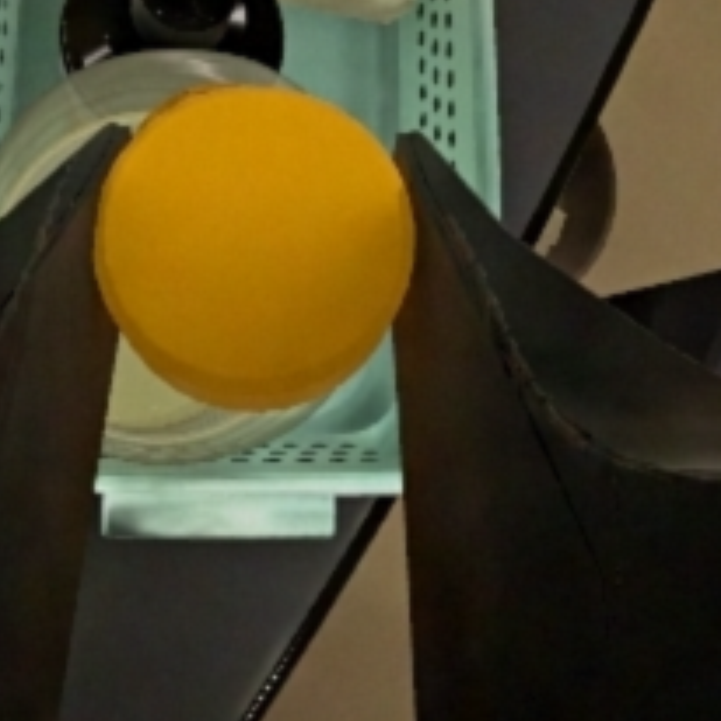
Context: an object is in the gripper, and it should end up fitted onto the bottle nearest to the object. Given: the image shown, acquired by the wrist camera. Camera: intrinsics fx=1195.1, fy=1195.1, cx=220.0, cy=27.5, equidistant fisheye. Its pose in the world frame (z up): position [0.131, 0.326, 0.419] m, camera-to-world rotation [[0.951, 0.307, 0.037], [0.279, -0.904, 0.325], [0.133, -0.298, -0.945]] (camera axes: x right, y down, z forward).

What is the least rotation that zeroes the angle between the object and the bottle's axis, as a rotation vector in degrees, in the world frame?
[5, 12, 0]
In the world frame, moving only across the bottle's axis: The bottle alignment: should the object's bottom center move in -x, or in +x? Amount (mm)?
3 mm -x
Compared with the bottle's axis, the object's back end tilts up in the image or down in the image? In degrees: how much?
8 degrees up
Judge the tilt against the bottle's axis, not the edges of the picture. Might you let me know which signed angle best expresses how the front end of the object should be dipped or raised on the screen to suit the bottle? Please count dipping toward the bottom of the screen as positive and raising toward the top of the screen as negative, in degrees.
-8°
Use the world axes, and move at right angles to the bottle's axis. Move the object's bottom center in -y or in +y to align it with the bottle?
+y
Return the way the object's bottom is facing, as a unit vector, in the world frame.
[0.20, -0.08, -0.98]
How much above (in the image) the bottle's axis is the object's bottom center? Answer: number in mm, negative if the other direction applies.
-14
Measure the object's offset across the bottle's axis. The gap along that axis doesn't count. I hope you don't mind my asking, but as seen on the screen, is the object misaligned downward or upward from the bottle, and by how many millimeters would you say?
Downward, 14 mm
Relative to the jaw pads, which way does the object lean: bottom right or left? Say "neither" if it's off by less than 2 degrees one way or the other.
neither
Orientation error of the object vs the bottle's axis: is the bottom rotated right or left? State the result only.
Right
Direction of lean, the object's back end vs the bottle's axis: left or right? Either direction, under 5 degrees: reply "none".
Left
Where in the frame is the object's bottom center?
(255, 268)
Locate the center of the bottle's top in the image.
(236, 181)
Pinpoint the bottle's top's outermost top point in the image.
(236, 82)
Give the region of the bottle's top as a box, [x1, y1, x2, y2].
[135, 83, 335, 282]
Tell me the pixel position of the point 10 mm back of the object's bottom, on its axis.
(253, 245)
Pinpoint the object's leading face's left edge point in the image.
(109, 271)
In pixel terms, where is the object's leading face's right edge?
(401, 262)
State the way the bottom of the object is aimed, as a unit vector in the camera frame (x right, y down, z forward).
[0.04, 0.43, 0.90]
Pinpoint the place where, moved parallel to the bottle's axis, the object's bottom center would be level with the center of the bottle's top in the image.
(226, 286)
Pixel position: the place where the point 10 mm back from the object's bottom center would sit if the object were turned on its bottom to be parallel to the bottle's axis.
(270, 257)
